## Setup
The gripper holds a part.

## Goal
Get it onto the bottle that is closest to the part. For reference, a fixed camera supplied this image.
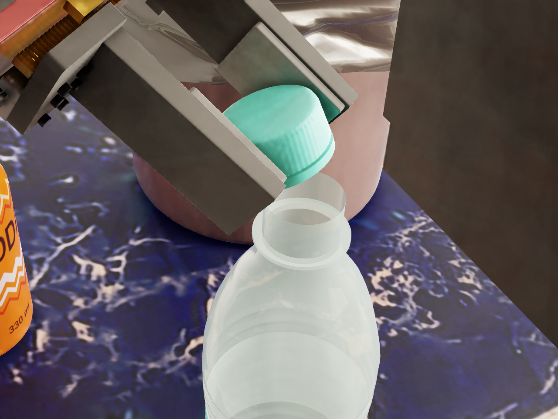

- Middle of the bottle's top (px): x=301, y=229
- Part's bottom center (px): x=282, y=158
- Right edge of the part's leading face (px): x=335, y=145
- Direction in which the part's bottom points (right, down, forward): [0.31, 0.77, 0.55]
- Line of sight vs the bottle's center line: 46°
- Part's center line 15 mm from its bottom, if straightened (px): x=284, y=119
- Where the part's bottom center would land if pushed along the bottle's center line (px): x=277, y=225
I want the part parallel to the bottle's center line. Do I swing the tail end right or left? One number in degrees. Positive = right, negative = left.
+21
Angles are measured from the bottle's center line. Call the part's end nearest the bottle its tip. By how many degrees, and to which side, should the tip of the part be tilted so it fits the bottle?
21° to the left
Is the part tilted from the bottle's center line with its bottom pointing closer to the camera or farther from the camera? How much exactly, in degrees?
Closer, 6°
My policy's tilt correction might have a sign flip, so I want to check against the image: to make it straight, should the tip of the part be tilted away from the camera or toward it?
The tip should be tilted away from the camera.
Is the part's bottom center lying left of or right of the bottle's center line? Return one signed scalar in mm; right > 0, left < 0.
-8
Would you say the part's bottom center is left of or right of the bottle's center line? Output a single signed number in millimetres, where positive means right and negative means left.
-8
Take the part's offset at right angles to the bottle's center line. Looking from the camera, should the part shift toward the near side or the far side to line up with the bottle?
Near side
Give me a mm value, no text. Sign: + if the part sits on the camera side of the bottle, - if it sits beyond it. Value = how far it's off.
-1
